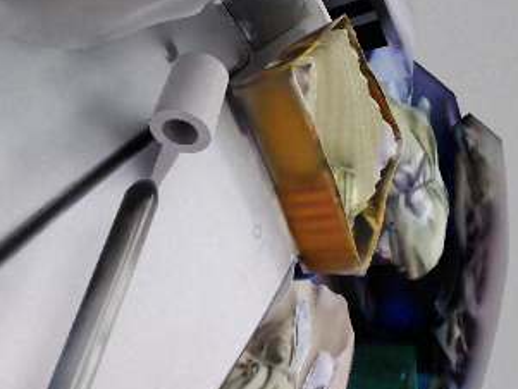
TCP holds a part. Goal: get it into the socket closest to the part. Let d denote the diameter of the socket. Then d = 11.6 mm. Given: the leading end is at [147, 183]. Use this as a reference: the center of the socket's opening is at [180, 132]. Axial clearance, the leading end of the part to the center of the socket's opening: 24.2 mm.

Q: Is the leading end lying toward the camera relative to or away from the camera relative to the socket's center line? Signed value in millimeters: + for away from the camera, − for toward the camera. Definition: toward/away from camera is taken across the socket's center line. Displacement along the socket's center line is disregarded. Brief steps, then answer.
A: Leading end at [147, 183], socket at [180, 132]
Gap along the axis ≈ 24.2 mm
Pushed straight in, it lands at [170, 120]
Its miss has a component of 8.2 px toward the camera
Scale that way ≈ 2.11 px/mm
Offset = 8.2 / 2.11 = 3.9 mm
Answer: -3.9
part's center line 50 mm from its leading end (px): [80, 360]
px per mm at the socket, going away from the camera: 2.1
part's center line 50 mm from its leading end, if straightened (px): [81, 360]
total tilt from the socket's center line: 1 degree
